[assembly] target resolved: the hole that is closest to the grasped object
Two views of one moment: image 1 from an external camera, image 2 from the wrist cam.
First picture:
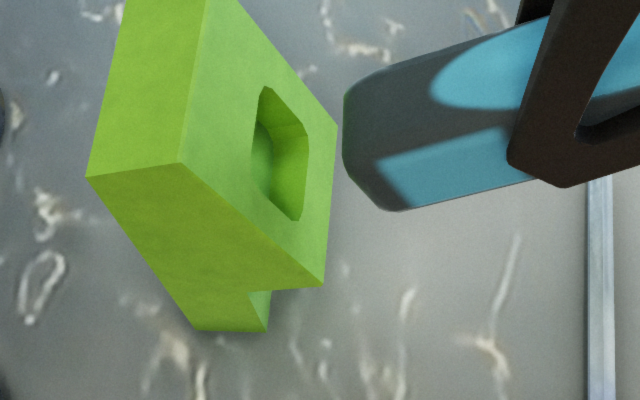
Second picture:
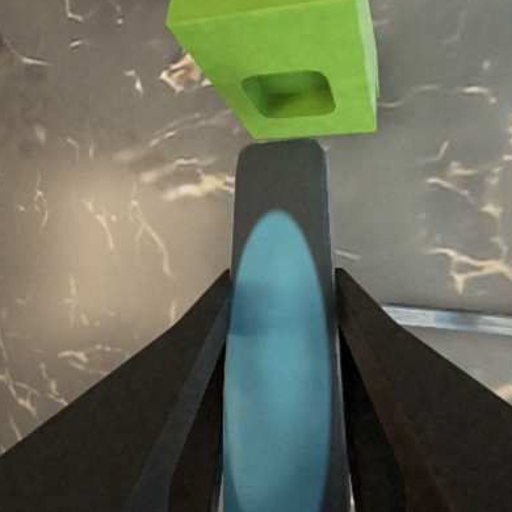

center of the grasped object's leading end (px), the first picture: (358, 151)

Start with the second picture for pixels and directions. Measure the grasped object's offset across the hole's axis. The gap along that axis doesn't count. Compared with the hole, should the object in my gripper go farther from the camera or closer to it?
It should go closer to the camera.

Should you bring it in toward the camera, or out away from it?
In toward the camera
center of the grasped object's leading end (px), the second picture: (285, 154)
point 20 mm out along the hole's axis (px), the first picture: (359, 142)
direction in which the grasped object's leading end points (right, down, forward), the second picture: [-0.01, -0.89, 0.45]
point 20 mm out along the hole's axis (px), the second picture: (286, 154)
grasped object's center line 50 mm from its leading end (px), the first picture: (577, 90)

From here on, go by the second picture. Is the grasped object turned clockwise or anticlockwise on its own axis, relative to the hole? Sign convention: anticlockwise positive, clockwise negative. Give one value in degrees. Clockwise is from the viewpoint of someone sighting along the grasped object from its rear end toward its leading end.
-3.8

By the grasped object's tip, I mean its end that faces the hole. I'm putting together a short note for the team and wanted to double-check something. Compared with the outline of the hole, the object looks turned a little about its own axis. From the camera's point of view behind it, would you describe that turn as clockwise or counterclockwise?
Clockwise
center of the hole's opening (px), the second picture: (290, 97)
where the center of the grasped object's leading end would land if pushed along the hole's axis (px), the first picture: (285, 162)
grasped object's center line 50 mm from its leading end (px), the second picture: (286, 327)
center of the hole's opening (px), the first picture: (281, 154)
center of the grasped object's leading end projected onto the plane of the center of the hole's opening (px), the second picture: (289, 100)
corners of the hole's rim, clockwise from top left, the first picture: (261, 76), (311, 133), (300, 229), (247, 179)

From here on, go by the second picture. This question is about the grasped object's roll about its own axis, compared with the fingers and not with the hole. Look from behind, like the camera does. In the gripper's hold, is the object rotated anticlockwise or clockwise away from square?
It's rotated anticlockwise by 11.8 degrees.

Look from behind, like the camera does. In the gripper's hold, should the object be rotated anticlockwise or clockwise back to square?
It should be rotated clockwise by 11.8 degrees.

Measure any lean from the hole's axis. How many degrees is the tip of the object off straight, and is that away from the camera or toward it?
5.6°, away from the camera

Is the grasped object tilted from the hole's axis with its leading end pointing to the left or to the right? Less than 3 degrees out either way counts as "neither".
left

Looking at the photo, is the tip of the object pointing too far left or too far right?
It's pointing too far left.

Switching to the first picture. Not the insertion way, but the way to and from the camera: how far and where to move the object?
1 mm closer to the camera

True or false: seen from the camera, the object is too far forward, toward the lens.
False
